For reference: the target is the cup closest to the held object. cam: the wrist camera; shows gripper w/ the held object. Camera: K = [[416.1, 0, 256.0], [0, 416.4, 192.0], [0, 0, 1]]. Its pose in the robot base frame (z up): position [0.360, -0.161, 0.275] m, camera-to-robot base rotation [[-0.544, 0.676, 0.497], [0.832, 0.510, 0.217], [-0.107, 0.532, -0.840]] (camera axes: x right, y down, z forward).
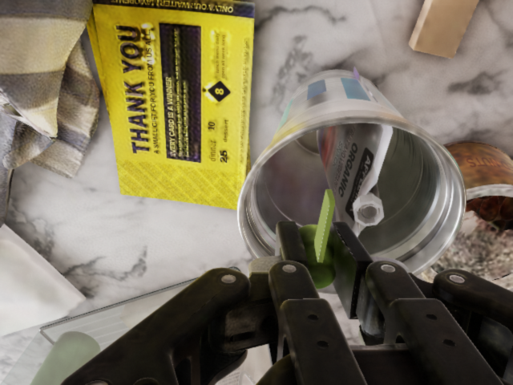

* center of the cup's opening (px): (346, 219)
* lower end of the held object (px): (311, 239)
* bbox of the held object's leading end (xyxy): [289, 222, 332, 255]
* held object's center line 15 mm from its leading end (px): (315, 264)
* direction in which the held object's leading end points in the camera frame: [0.00, -0.54, 0.84]
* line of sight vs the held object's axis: 40 deg
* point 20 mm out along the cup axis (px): (350, 248)
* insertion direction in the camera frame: [0.11, -0.53, 0.84]
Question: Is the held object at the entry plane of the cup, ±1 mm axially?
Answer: no
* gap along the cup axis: 1.90 cm
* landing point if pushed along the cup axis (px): (310, 212)
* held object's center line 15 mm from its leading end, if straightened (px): (311, 264)
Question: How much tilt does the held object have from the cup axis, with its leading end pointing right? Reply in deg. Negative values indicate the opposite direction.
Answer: -6
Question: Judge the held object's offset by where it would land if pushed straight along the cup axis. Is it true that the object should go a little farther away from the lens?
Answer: Yes
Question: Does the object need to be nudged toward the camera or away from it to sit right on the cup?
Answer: Away from it
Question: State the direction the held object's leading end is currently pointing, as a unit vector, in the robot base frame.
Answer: [0.05, -0.10, -0.99]
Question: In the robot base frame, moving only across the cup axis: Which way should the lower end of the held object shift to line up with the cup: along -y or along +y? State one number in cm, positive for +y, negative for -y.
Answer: 1.49
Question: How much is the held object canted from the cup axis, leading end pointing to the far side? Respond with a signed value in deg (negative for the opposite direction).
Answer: -2
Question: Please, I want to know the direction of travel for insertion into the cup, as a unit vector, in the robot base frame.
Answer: [0.00, 0.00, -1.00]
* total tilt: 6 deg
